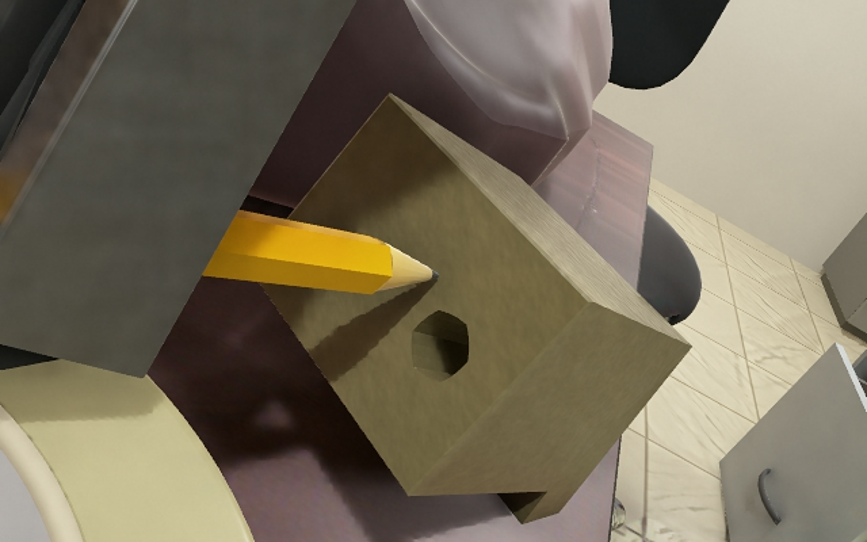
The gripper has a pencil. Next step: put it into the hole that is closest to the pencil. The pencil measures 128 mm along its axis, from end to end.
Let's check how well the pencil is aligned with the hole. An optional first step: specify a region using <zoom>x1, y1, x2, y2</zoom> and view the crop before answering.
<zoom>290, 130, 630, 470</zoom>
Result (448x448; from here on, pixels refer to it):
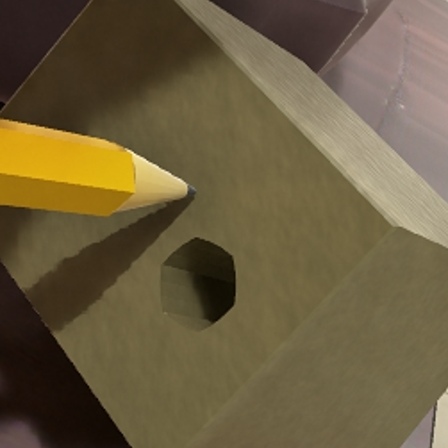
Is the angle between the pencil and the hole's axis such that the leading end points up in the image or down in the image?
Up
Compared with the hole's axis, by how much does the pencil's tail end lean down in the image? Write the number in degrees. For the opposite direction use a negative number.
6
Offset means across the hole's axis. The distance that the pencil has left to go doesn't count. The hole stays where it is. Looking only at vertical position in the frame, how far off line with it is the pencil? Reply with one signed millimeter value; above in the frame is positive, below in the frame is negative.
+9.9 mm
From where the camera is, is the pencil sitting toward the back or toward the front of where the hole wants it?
back
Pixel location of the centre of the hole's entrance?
(197, 284)
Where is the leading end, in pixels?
(194, 191)
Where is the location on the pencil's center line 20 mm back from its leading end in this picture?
(88, 175)
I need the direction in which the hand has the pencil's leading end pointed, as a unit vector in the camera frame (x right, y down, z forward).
[0.54, 0.09, 0.84]
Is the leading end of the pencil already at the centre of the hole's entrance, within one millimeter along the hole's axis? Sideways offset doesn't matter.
Yes
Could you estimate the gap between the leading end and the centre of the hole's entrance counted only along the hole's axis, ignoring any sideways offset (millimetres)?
0.3
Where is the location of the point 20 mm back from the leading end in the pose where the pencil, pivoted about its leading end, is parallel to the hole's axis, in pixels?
(92, 154)
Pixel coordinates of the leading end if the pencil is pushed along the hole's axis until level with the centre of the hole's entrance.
(195, 192)
